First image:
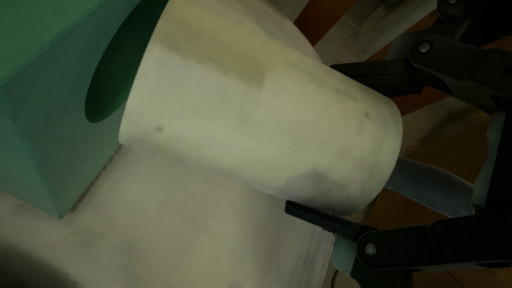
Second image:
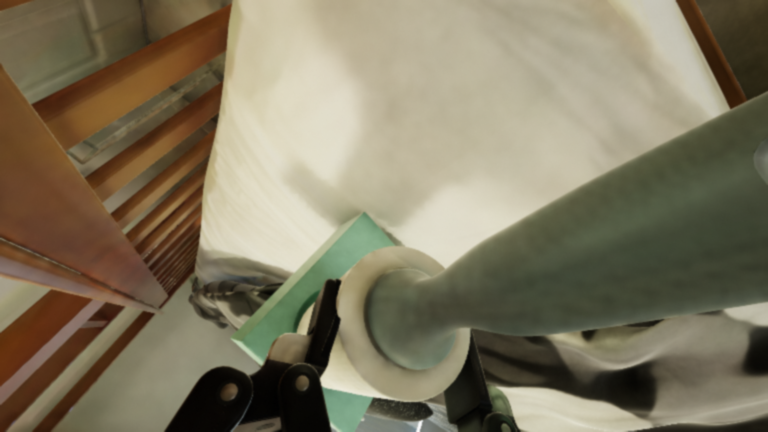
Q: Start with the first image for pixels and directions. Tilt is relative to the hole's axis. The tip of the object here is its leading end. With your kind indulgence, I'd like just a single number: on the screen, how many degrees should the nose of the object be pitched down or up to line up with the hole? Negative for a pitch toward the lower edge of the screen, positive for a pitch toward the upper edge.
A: +9.7°

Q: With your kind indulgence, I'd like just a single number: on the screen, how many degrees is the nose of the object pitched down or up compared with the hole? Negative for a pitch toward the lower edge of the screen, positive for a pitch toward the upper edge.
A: -9.7°

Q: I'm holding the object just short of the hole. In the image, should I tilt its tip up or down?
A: Up

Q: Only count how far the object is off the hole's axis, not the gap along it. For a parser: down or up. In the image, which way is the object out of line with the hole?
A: down

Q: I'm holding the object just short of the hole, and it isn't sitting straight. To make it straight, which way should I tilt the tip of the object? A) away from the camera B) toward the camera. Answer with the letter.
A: A

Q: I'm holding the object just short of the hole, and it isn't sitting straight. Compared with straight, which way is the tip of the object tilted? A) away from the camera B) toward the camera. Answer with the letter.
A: B

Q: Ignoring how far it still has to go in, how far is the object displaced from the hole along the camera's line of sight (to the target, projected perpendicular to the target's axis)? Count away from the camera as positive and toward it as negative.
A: -5 mm

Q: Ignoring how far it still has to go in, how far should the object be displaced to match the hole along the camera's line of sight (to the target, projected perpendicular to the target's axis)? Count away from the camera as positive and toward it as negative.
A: +5 mm

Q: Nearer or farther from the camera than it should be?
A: nearer
